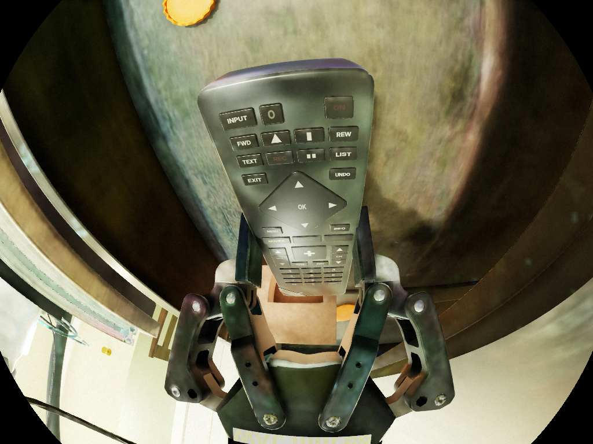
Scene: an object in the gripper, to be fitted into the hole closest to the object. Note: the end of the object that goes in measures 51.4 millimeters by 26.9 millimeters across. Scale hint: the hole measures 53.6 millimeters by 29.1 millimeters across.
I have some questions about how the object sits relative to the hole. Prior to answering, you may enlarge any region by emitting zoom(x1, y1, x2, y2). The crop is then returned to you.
zoom(130, 0, 480, 350)
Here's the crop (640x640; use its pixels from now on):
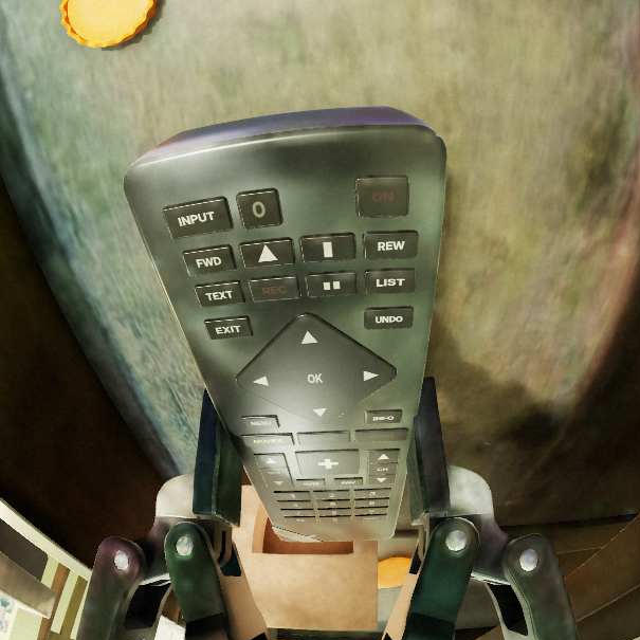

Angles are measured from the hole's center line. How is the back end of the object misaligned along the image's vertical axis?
Tilted up

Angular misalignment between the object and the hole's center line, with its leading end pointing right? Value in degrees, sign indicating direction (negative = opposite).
+1

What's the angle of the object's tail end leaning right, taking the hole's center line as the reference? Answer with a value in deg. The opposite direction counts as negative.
-1

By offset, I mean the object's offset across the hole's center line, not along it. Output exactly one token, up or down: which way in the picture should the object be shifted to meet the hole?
down

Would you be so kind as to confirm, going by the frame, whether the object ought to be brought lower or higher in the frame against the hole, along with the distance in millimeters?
Lower, 1.9 mm

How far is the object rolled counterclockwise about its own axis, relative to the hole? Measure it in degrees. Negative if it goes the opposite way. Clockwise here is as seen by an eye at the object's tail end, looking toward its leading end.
+1
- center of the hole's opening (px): [302, 527]
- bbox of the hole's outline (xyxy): [252, 500, 354, 554]
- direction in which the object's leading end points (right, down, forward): [0.12, 0.61, 0.78]

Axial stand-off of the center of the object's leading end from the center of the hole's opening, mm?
Hard to tell when looking along the axis: about 11 to 33 mm. A side view would help.
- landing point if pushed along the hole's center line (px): [338, 523]
